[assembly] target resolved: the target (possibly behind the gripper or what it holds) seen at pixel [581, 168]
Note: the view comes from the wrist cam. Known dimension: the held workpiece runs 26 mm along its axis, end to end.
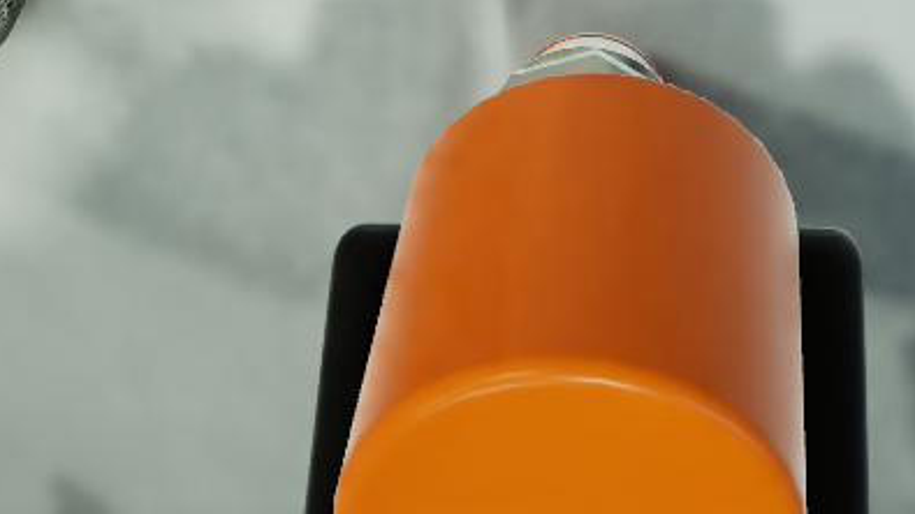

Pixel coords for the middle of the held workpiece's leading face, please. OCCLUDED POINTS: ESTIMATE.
(602,226)
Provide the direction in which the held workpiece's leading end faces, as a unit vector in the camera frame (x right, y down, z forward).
[0.03, -0.53, 0.85]
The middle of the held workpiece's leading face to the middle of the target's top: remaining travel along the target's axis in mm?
Hard to tell from nearly end-on: roughly 32 to 49 mm. A look from the side would settle it.
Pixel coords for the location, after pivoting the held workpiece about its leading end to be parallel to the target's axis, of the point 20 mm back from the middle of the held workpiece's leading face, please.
(598,266)
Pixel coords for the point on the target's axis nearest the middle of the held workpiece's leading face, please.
(566,217)
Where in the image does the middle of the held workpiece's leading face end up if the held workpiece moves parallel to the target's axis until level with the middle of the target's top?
(608,175)
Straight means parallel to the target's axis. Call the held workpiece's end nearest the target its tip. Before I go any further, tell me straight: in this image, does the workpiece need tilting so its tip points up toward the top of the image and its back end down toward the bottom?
No
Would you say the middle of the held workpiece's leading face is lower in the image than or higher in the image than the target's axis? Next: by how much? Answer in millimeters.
lower, 0.6 mm
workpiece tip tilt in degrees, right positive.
3.2
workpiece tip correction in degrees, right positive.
-3.2
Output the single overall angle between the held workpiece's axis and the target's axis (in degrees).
32.6°
